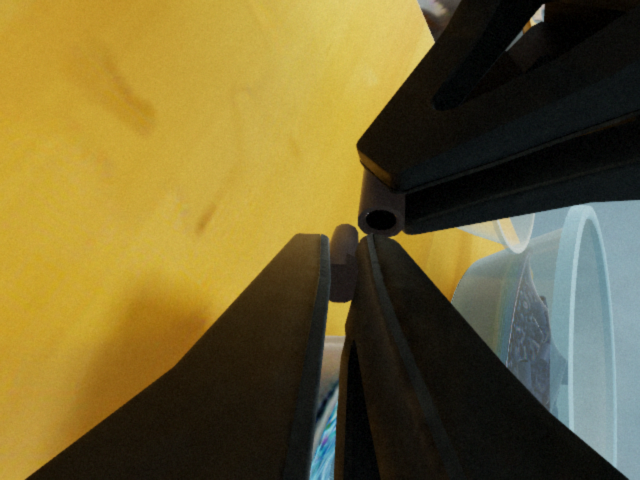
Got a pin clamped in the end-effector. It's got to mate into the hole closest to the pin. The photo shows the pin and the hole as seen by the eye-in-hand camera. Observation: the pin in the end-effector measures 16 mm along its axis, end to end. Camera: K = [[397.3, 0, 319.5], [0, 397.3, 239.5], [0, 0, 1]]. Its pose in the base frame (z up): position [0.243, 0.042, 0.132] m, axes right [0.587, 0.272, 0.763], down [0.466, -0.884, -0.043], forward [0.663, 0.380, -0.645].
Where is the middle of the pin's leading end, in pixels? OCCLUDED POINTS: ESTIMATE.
(345, 235)
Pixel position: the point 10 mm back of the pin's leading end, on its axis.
(341, 263)
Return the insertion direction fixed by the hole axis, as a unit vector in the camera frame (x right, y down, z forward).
[0.15, -0.75, 0.64]
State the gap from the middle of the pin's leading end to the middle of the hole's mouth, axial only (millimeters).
3.5
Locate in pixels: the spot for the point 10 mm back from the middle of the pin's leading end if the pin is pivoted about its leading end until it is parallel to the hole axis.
(338, 281)
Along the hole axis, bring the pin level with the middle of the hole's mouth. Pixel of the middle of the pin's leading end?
(347, 220)
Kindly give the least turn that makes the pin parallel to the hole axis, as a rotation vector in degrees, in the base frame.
[14, 3, 18]
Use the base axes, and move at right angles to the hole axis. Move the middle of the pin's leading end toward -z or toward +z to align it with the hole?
+z
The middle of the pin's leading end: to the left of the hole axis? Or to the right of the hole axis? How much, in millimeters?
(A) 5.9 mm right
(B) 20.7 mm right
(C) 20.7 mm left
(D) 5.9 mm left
D
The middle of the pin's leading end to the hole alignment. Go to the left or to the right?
Right
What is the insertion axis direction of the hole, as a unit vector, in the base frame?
[0.16, 0.95, -0.26]
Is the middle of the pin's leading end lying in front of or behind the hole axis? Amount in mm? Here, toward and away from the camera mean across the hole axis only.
0.5 mm behind
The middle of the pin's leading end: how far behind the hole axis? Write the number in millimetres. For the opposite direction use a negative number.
0.5
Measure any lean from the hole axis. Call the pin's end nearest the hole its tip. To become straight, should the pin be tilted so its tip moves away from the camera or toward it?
It should be tilted so its tip moves toward the camera.
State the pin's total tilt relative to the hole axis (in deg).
23.3
